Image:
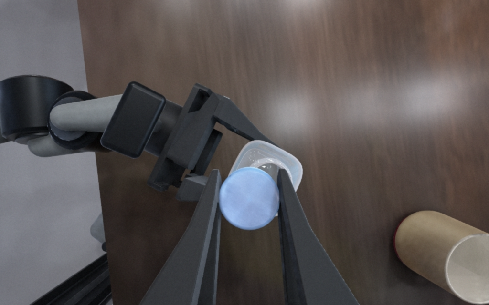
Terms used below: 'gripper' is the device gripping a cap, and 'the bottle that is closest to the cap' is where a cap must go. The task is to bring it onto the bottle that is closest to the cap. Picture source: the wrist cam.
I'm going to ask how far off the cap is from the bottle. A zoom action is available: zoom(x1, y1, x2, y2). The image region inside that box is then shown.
zoom(180, 130, 330, 280)
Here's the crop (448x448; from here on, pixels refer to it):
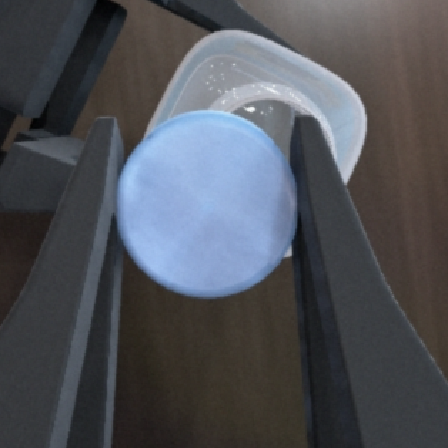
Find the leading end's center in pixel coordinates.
(207, 192)
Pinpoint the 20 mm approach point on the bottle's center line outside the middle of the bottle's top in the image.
(282, 174)
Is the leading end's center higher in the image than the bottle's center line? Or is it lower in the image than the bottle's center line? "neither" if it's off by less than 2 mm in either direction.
Lower
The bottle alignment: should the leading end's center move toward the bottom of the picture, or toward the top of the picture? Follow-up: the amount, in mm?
4 mm up
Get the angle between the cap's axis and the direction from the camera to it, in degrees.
9
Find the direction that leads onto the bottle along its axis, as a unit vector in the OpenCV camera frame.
[0.01, 0.02, 1.00]
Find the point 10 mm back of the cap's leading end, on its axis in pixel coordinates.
(207, 201)
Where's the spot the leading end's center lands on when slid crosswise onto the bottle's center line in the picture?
(277, 169)
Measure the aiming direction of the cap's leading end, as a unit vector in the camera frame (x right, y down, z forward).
[0.03, 0.02, 1.00]
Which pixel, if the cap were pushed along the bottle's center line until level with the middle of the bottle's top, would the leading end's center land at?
(206, 183)
